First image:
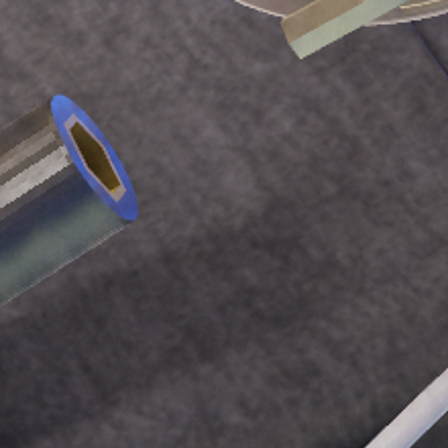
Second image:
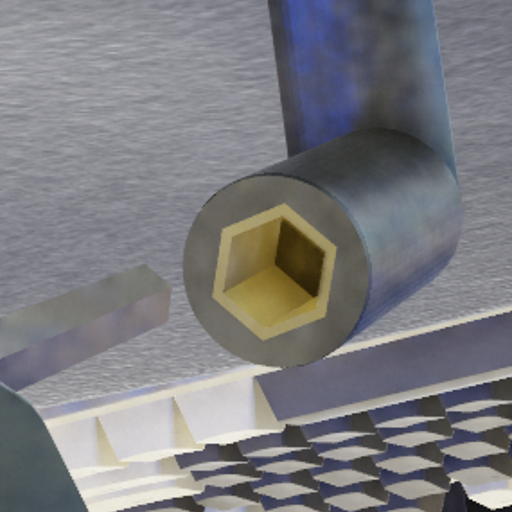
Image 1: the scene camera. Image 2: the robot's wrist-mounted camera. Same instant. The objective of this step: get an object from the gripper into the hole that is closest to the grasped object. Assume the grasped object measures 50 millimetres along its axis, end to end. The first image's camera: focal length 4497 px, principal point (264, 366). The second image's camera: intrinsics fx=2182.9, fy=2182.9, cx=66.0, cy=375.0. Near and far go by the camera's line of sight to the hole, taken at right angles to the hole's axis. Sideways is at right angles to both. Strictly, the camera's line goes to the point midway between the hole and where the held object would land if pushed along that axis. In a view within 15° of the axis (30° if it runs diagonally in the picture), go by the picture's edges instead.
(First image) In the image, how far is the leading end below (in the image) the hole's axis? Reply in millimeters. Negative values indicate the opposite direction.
0.7

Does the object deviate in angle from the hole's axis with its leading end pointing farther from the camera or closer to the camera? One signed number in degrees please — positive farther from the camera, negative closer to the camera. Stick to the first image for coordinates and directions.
0

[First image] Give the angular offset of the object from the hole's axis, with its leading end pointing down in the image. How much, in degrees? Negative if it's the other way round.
-4

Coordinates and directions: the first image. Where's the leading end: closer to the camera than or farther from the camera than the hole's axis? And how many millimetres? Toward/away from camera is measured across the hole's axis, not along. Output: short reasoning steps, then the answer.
The first image: leading end at (291, 39), hole at (95, 157)
The second image: leading end at (141, 298), hole at (273, 272)
Let g be the gap along the axis, d the offset away from the first image's camera, and s the offset downward in the first image
s ≈ 0.7 mm
In the first image it looks 26.2 mm out along the axis: 0.96 g + 0.27 d = 26.2
In the second image it looks -3.2 mm across the axis (down is positive): -0.96 d - 0.28 s = -3.2
Solving: g = 26.4 mm, d = 3.1 mm
Final answer: farther, 3.1 mm
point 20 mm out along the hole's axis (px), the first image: (237, 66)
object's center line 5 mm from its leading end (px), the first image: (328, 18)
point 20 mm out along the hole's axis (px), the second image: (192, 318)
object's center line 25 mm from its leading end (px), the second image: (14, 351)
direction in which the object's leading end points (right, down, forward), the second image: [0.36, -0.17, 0.92]
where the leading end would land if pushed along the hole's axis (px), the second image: (253, 241)
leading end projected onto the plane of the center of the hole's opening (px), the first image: (104, 158)

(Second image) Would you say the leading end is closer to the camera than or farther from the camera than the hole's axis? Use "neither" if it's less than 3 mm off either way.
neither
